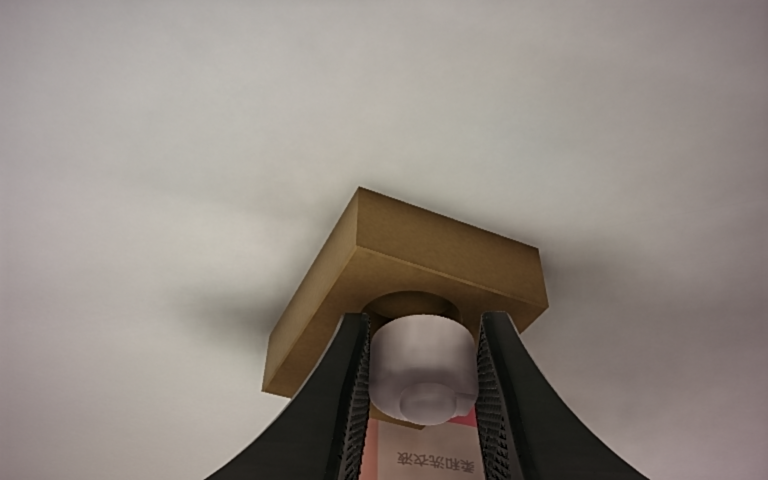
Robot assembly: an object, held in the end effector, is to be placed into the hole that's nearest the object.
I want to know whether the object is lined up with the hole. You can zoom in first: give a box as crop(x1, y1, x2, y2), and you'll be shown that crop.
crop(290, 210, 500, 420)
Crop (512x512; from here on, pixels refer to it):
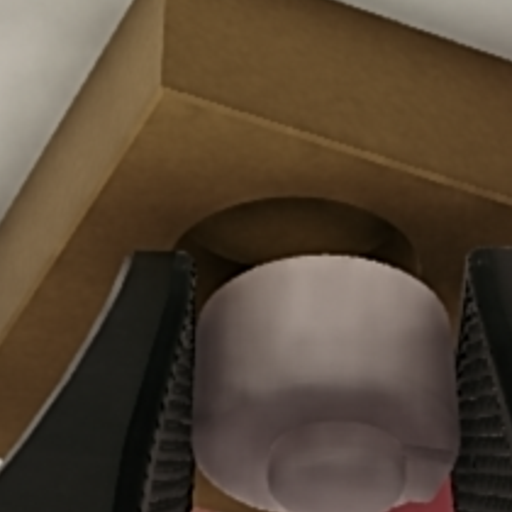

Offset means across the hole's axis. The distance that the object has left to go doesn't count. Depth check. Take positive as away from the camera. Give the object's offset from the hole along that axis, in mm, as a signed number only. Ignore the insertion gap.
-4

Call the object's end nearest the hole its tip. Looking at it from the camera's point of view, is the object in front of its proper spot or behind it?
front

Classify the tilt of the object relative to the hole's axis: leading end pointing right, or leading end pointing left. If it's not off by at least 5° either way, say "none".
none

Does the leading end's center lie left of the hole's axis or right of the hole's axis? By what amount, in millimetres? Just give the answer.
Right, 3 mm

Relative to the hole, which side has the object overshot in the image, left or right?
Right

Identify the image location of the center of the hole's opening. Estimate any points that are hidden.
(292, 277)

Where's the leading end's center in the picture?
(322, 327)

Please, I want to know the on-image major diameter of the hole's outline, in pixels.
256 px

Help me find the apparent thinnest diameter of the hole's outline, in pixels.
153 px

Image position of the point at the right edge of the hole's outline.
(421, 275)

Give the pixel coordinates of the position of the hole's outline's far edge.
(294, 350)

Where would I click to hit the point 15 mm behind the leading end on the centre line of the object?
(325, 459)

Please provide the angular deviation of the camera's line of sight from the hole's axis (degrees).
53°

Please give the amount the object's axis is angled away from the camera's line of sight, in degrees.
55°

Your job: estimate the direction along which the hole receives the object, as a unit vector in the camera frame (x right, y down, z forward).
[0.01, -0.73, 0.68]

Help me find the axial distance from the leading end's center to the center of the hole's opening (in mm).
10 mm

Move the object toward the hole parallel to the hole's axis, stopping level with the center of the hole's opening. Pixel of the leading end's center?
(320, 250)
